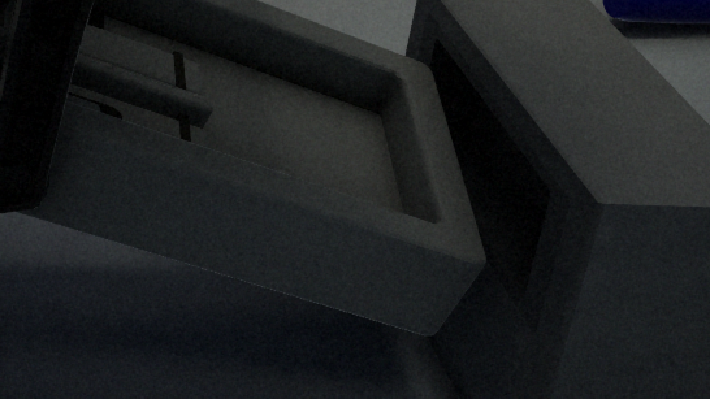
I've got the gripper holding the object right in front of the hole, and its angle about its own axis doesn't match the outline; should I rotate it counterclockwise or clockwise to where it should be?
Rotate it 11° counterclockwise.
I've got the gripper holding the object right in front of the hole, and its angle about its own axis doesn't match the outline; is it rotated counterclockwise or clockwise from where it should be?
It's rotated 11° clockwise from where it should be.
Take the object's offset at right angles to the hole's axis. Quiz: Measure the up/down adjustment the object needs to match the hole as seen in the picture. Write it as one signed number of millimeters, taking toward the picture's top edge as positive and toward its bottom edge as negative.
+6.6 mm
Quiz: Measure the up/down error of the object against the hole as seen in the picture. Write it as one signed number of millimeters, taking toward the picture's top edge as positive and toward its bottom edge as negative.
-6.6 mm
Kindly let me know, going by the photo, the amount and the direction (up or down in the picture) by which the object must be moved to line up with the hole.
Up, 6.6 mm
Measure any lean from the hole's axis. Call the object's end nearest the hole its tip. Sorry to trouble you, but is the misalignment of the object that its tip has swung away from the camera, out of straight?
Yes
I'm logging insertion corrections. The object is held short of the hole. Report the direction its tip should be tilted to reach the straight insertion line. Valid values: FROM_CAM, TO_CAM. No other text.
TO_CAM
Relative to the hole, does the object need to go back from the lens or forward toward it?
Forward toward the lens, 5.4 mm.
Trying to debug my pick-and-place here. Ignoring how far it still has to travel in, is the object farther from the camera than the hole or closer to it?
Farther
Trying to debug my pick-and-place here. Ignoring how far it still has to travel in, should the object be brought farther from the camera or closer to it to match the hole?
Closer
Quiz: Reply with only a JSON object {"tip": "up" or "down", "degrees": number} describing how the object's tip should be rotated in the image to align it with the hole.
{"tip": "up", "degrees": 16}
